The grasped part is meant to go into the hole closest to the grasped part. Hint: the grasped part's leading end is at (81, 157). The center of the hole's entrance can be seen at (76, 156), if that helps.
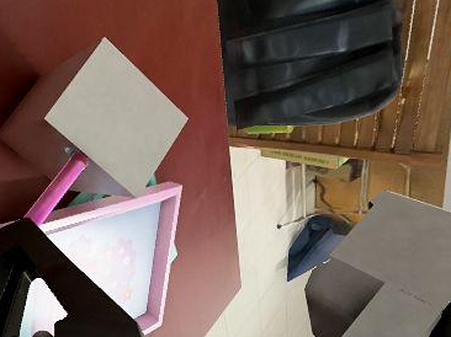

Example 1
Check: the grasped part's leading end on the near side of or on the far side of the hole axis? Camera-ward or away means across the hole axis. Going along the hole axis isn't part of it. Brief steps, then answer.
Leading end at (81, 157), hole at (76, 156)
Gap along the axis ≈ 1.3 mm
Pushed straight in, it lands at (83, 155)
Its miss has a component of 4.8 px to the near side
Scale that way ≈ 0.64 px/mm
Offset = 4.8 / 0.64 = 7.5 mm
So: Near side
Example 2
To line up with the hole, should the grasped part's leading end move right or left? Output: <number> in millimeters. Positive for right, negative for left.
-2.2
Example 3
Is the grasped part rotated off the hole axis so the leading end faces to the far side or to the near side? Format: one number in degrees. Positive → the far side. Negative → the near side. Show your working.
If it were straight, the grasped part would be seen about 73° from end-on
It's seen about 56° from end-on
Its back end leans 73 - 56 = 17° to the near side, so its leading end points to the far side
So: 17
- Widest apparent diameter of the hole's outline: 28 px
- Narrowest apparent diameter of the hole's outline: 8 px
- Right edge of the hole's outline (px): (88, 164)
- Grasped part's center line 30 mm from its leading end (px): (43, 206)
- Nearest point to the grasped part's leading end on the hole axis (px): (74, 158)
